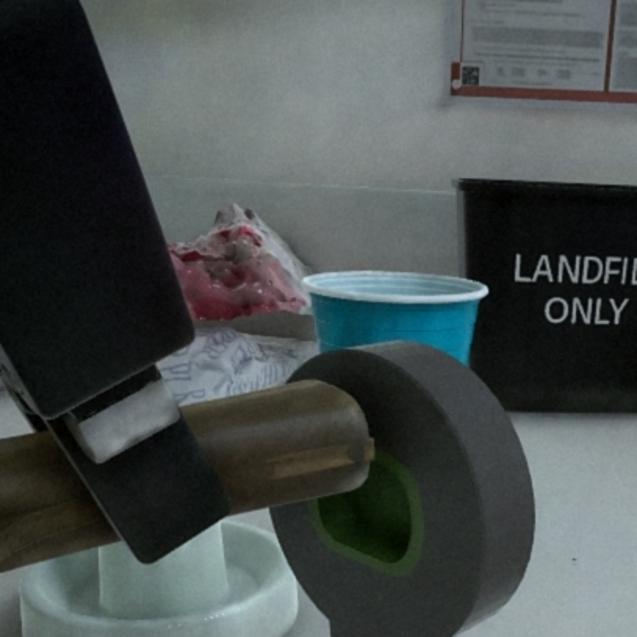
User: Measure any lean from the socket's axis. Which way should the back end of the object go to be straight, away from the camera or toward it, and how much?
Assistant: Toward the camera, 11 degrees.

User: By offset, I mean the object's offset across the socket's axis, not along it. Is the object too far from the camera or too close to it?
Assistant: Too close to the camera, by 6.4 mm.

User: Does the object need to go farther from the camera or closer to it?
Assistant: Farther from the camera, by 6.4 mm.

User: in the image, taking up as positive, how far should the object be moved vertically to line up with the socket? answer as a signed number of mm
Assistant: -20.3 mm

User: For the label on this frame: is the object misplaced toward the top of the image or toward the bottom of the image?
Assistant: Top

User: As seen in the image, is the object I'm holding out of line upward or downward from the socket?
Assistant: upward

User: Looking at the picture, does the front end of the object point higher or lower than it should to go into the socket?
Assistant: lower

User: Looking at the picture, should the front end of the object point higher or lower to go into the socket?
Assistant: higher

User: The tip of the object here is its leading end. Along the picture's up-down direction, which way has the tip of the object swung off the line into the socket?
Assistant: Downward
